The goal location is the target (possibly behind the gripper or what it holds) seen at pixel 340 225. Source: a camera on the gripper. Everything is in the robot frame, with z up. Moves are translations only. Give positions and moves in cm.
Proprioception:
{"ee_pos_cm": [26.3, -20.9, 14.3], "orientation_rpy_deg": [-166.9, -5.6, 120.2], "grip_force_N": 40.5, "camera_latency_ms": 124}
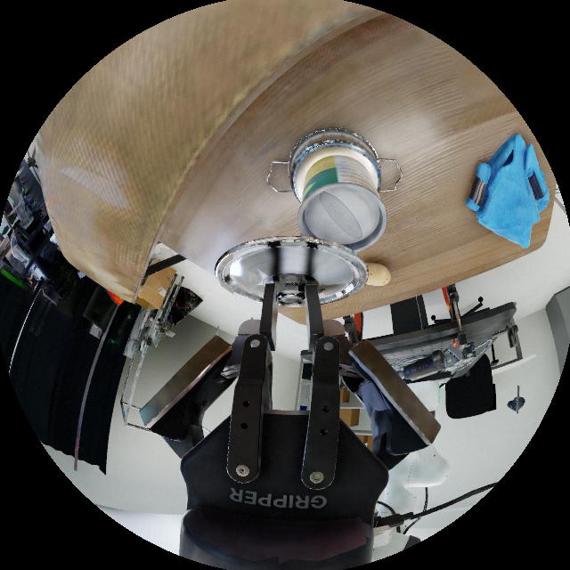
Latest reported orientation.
[-166.9, -5.6, 120.2]
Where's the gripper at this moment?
[26.3, -20.9, 14.3]
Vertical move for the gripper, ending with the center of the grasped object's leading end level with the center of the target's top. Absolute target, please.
[26.3, -20.9, 10.2]
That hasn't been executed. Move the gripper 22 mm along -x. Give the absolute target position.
[24.1, -20.9, 14.3]
